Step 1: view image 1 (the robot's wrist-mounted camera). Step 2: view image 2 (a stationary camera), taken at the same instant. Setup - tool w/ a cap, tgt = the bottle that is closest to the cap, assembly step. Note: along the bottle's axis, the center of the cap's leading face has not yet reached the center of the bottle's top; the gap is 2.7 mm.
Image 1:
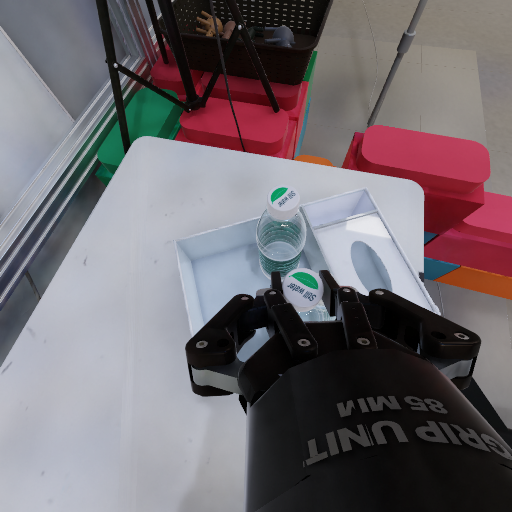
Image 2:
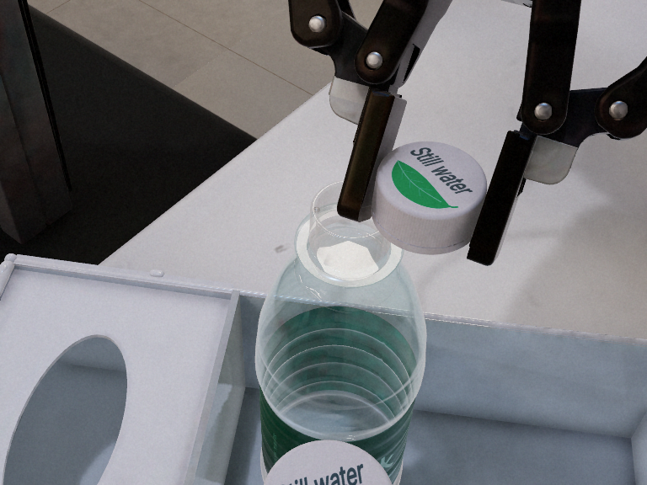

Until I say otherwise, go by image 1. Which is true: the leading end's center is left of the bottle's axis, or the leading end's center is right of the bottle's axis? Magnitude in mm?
21.5 mm left
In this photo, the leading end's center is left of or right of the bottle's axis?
Left
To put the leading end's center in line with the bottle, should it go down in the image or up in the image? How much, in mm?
5.3 mm up
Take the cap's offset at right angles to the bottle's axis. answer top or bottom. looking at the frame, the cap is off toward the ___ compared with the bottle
bottom
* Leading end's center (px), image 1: (300,291)
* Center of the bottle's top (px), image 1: (325,286)
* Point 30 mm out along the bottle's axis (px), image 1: (334,274)
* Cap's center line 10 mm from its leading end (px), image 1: (302,288)
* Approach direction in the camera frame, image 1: [0.04, 0.39, 0.92]
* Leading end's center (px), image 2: (426,213)
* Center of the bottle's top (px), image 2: (352,208)
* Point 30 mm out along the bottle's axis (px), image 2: (358,135)
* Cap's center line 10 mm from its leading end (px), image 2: (429,190)
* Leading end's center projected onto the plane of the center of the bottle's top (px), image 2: (425,219)
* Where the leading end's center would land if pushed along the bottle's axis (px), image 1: (300,292)
